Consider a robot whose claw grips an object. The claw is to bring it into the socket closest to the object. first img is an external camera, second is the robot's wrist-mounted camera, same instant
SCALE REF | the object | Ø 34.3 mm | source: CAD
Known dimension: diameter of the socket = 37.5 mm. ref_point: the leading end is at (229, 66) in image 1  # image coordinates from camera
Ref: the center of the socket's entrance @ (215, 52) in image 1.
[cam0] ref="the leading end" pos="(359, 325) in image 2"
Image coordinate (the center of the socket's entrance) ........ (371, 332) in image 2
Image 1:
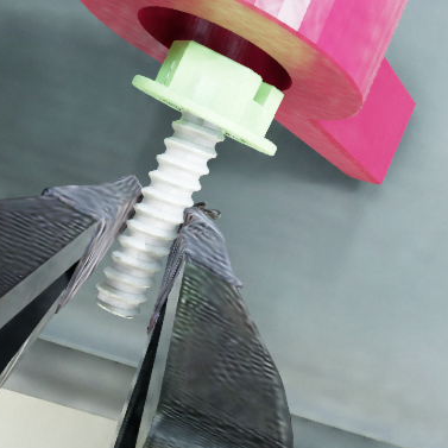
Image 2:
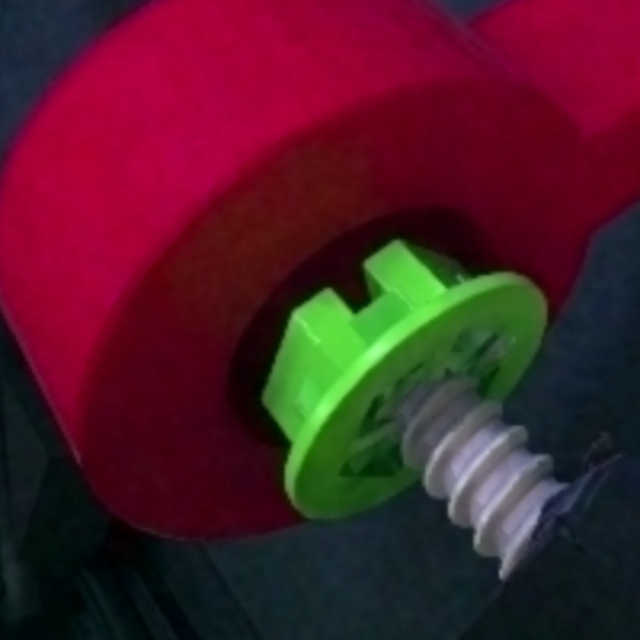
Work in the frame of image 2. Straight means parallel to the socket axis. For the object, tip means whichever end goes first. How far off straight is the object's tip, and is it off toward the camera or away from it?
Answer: 8°, toward the camera
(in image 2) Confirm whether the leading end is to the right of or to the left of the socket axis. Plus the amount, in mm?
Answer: Left, 0.6 mm
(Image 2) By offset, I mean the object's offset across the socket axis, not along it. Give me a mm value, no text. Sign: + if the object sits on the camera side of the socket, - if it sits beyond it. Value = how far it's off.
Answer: 7.6
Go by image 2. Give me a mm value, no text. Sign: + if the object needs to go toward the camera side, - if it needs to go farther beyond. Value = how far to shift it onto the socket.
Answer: -7.6
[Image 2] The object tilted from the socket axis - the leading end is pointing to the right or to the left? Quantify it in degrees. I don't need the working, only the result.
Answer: Left, 3 degrees
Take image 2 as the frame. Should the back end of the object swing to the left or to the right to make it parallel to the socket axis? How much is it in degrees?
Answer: Left, 3 degrees
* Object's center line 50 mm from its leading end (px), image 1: (132, 270)
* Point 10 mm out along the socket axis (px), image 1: (197, 93)
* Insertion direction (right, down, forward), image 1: [0.39, -0.92, -0.04]
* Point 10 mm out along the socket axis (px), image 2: (416, 389)
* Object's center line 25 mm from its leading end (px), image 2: (503, 490)
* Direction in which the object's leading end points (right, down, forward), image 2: [-0.64, -0.62, 0.46]
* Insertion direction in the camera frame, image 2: [-0.57, -0.58, 0.58]
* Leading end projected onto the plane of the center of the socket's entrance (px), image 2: (344, 307)
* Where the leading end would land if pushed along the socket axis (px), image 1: (235, 52)
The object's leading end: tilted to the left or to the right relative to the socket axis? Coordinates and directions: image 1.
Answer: Right
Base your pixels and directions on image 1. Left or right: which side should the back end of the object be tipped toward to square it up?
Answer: Right
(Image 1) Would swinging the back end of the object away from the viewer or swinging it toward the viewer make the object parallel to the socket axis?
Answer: Toward
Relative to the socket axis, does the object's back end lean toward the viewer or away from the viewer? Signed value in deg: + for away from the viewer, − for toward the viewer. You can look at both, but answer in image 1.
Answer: 8
